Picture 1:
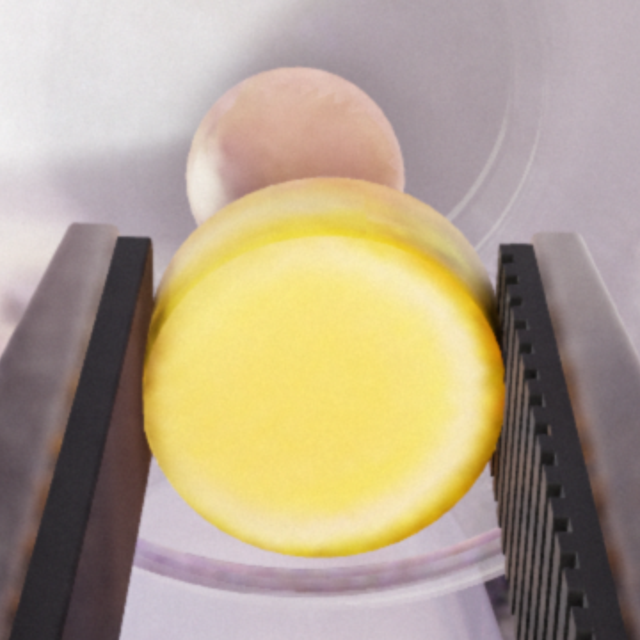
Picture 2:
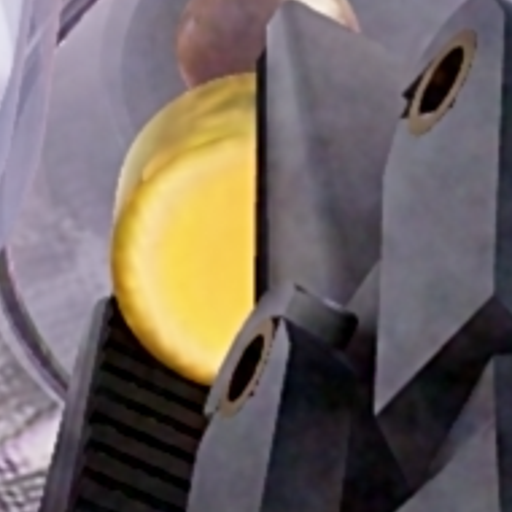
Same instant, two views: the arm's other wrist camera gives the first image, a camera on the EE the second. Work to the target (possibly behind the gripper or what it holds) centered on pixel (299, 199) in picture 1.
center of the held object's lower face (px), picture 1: (324, 333)
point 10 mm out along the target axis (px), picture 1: (301, 231)
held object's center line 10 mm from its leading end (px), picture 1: (322, 379)
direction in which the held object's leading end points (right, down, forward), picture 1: [0.00, -0.38, 0.93]
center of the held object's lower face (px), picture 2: (258, 202)
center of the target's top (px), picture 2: (270, 72)
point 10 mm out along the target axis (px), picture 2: (274, 108)
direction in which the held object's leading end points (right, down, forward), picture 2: [-0.08, -0.44, 0.90]
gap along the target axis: 31.7 mm
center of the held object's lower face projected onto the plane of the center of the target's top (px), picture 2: (249, 75)
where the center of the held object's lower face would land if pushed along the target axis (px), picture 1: (314, 220)
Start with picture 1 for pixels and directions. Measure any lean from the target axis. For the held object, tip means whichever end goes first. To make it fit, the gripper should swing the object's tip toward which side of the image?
Left
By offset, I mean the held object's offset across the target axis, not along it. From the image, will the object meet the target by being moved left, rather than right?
Yes
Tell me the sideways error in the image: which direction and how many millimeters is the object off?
Right, 1.4 mm
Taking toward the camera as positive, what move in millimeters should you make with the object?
2.5 mm
